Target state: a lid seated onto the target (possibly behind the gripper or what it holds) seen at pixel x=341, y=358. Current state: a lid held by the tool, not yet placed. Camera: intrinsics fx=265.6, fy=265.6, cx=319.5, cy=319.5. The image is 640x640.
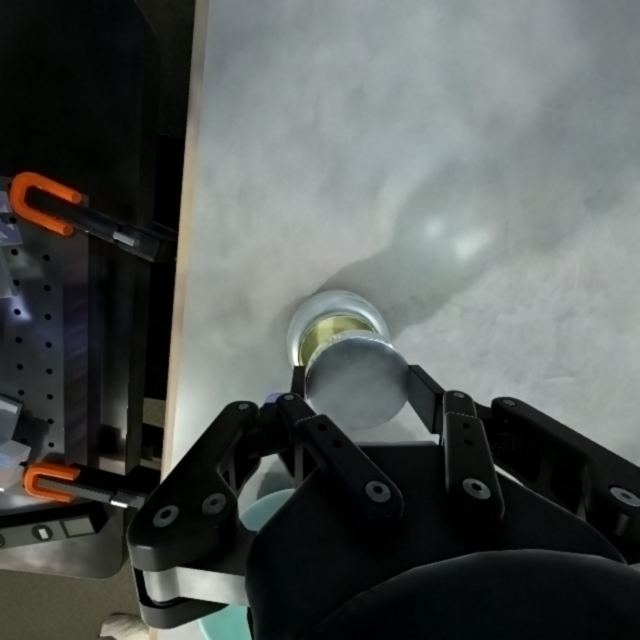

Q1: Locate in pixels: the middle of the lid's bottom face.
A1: (355,376)
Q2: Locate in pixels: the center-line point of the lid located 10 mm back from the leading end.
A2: (358,384)
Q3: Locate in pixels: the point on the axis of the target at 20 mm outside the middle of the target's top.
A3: (345,369)
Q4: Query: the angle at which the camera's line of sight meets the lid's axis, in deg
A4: 30 degrees
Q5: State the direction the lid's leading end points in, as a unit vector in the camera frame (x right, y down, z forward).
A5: [-0.02, -0.30, 0.95]
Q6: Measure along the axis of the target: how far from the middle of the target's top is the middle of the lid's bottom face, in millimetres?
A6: 9.7 mm
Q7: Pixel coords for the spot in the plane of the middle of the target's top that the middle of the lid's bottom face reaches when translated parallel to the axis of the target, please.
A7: (353,370)
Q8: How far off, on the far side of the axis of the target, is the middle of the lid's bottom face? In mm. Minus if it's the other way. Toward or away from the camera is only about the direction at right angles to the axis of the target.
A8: 11.0
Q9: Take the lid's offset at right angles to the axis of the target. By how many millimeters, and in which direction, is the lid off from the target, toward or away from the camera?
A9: 11.0 mm away from the camera
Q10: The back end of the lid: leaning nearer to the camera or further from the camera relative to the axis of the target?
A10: Further
